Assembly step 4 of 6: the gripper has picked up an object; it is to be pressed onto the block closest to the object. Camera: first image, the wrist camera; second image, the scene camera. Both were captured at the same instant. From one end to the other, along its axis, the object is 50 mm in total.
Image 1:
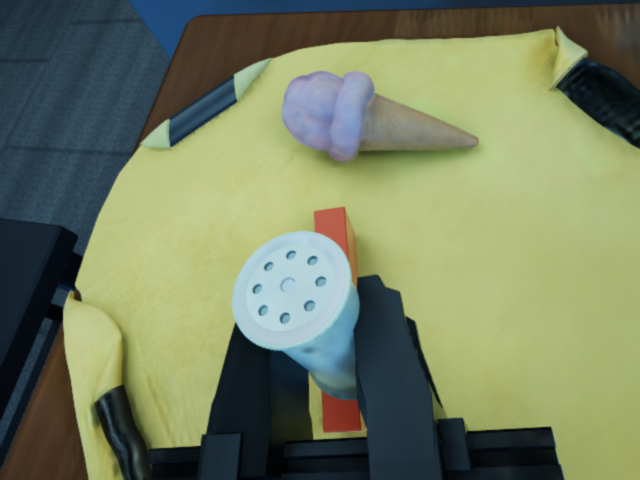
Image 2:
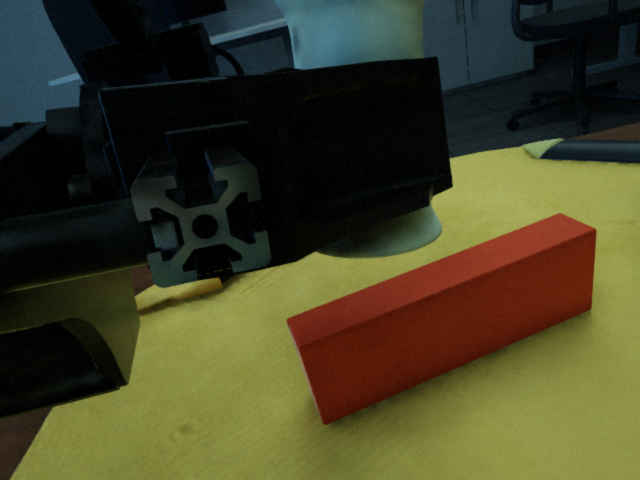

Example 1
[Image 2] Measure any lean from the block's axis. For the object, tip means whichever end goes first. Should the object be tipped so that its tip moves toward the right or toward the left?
Its tip should move toward the right.

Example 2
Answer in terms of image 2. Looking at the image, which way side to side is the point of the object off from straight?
Left

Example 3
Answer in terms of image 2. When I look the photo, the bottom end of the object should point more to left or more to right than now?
right

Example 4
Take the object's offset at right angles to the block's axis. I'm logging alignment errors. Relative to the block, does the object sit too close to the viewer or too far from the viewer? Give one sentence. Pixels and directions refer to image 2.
It sits too close to the viewer.

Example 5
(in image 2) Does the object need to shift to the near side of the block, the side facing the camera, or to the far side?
far

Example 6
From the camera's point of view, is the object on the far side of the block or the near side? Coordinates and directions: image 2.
The near side

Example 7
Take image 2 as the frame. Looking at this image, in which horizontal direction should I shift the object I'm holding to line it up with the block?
To the right.

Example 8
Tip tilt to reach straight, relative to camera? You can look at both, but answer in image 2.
10.1° away from the camera.
